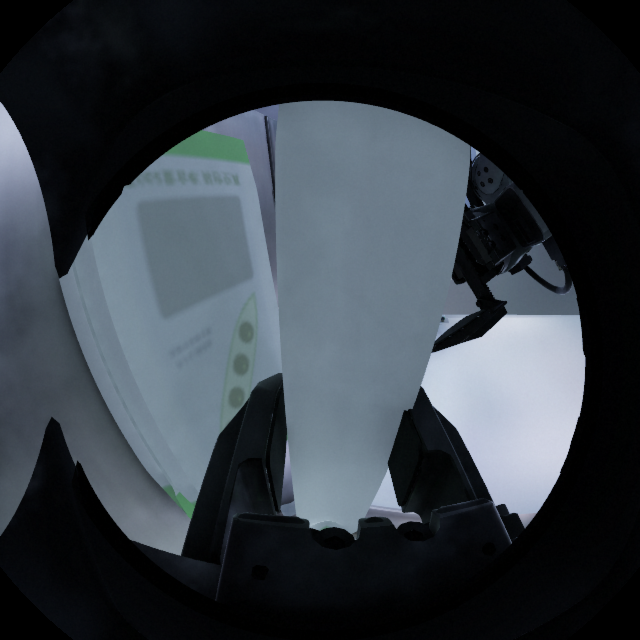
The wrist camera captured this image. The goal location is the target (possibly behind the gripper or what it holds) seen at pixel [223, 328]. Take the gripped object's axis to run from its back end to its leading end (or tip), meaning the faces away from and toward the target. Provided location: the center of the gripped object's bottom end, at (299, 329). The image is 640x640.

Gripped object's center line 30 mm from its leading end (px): (361, 331)
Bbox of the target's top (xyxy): [83, 181, 296, 505]
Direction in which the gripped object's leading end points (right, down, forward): [-1.00, -0.03, -0.01]
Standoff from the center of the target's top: 56.1 mm
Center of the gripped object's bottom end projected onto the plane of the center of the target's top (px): (215, 328)
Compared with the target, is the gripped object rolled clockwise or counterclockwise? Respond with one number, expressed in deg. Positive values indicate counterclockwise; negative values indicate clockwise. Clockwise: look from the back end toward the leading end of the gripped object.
+9
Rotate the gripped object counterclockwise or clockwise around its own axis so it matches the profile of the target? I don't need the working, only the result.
Clockwise
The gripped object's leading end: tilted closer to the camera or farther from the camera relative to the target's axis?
Closer
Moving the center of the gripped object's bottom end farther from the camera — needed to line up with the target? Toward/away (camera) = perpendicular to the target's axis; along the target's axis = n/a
Yes
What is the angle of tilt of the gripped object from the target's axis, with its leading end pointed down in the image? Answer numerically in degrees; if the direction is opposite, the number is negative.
-1
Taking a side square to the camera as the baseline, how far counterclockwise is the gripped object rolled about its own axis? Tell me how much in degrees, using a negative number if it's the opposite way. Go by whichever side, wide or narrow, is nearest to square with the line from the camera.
+33
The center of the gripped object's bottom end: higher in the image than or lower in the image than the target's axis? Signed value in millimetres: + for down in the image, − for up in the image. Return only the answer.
-0.1
